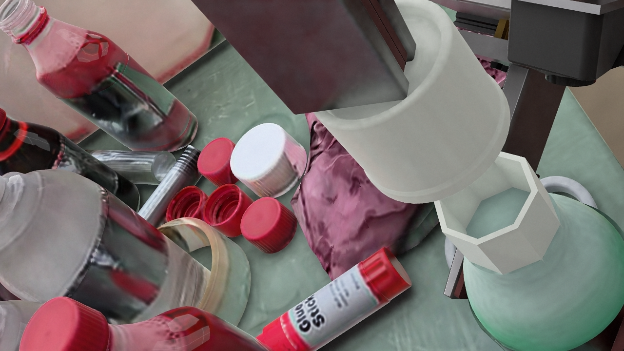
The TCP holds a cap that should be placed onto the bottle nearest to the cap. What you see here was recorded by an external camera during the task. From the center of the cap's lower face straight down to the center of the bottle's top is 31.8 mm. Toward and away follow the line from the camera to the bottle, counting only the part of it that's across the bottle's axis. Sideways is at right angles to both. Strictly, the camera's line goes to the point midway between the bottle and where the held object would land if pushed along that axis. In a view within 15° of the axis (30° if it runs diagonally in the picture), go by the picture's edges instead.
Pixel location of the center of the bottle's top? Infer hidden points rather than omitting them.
[483, 195]
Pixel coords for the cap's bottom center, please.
[437, 139]
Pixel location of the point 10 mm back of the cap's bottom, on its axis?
[415, 110]
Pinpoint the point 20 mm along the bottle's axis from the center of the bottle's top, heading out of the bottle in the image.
[448, 151]
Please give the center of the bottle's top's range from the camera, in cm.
18.1 cm
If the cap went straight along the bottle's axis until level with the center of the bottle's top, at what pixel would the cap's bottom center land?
[495, 212]
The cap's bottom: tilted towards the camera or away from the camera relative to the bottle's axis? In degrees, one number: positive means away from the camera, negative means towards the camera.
-1.5
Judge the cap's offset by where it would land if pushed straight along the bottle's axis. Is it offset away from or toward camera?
Toward
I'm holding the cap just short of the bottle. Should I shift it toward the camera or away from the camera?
I should shift it away from the camera.
